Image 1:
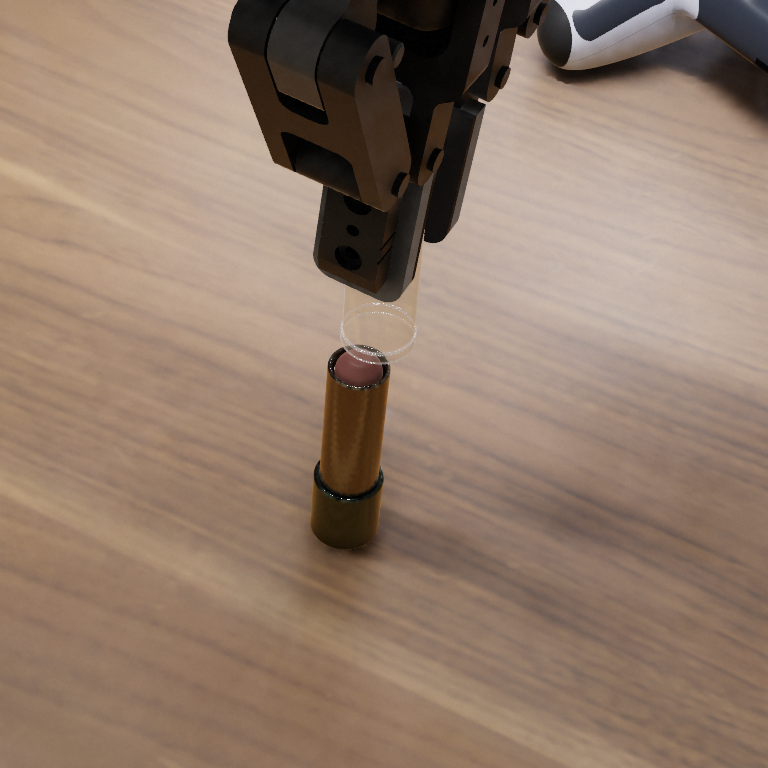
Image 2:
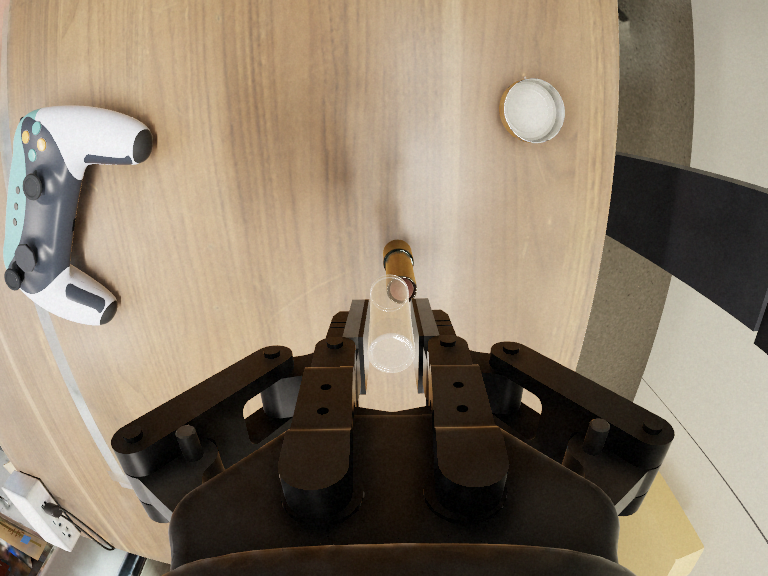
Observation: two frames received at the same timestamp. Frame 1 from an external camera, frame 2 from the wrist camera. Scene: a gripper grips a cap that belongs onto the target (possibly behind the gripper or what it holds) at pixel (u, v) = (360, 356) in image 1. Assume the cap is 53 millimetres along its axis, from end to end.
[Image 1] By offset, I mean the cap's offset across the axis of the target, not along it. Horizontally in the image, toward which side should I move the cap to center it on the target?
The left.
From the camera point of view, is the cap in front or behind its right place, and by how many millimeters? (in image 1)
Behind, 5 mm
